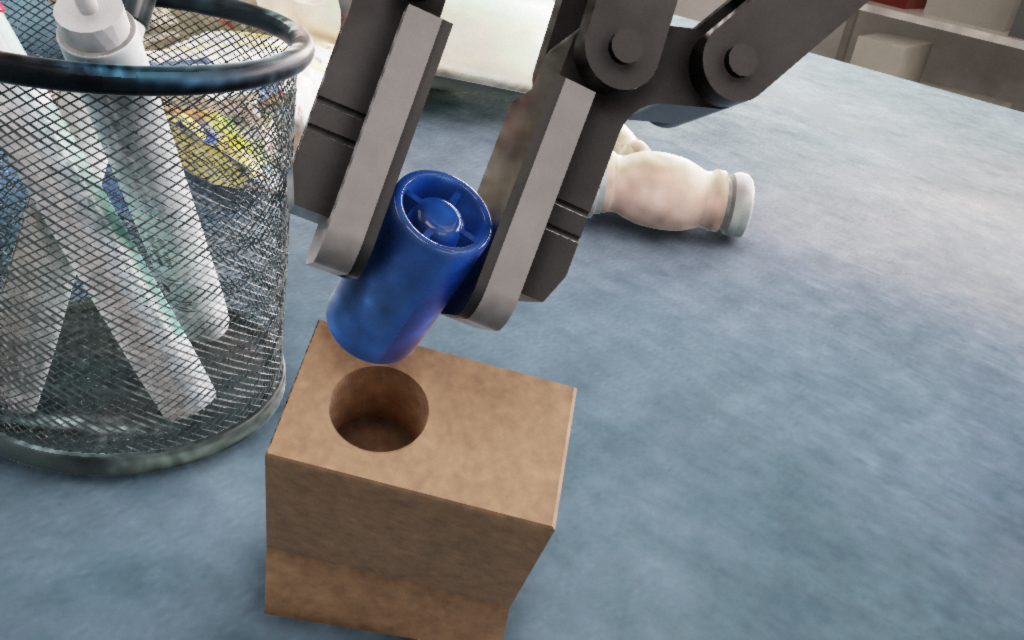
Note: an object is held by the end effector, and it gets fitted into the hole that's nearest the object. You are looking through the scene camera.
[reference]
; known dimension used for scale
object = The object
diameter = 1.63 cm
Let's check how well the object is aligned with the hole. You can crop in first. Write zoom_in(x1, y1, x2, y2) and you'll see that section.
zoom_in(220, 170, 660, 610)
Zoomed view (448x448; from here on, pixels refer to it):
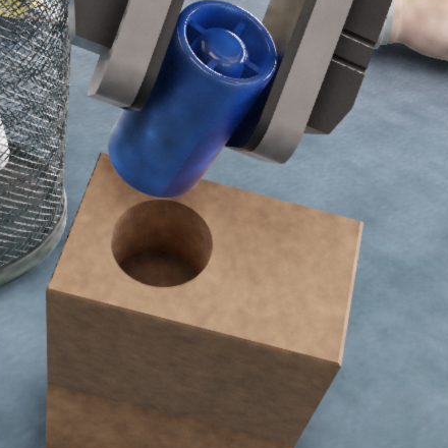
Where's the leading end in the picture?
x=156, y=155
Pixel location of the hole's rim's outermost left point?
x=111, y=234
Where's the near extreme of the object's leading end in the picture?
x=149, y=196
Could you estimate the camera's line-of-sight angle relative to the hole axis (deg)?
31°
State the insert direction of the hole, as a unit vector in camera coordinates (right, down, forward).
[-0.20, 0.59, 0.78]
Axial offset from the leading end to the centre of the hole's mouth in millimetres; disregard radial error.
16 mm
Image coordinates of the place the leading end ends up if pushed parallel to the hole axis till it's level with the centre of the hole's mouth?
x=148, y=209
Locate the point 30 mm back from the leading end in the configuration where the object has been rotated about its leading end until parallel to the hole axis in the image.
x=174, y=26
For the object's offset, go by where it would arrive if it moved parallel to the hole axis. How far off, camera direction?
6 mm too far from the camera.
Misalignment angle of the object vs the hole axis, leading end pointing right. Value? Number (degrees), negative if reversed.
-15
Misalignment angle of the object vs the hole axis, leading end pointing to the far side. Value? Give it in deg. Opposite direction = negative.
1
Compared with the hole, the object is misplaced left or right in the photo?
Left
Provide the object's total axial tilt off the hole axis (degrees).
15°
